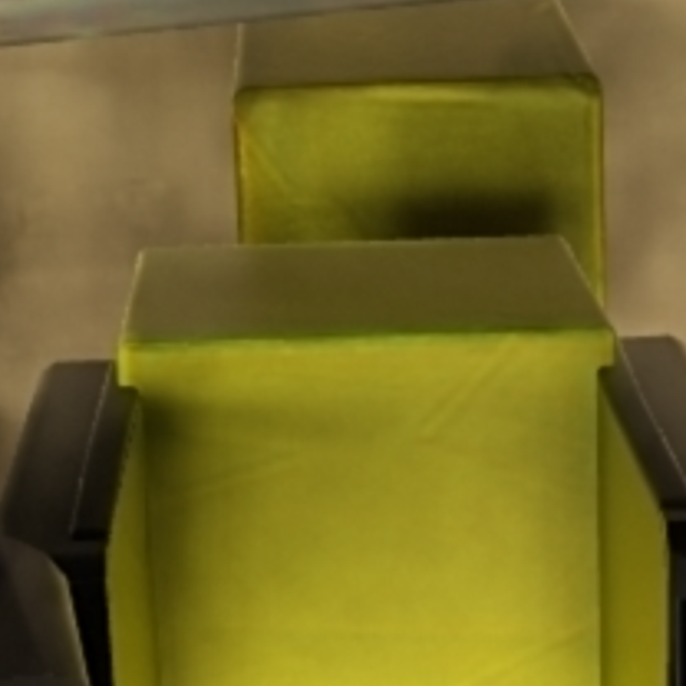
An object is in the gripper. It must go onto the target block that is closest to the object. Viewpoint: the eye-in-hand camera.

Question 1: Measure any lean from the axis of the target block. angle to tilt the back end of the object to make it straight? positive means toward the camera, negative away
-4°
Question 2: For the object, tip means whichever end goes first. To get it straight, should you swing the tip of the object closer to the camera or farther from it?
closer
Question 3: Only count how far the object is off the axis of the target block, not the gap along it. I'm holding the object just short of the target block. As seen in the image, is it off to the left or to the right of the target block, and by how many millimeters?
To the left, 6 mm
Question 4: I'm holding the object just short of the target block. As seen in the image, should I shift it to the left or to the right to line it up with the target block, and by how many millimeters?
To the right, 6 mm
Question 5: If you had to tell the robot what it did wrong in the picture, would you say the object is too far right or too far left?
I'd say it's too far left.
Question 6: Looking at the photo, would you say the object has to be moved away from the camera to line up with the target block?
No
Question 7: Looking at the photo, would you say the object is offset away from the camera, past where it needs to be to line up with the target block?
Yes
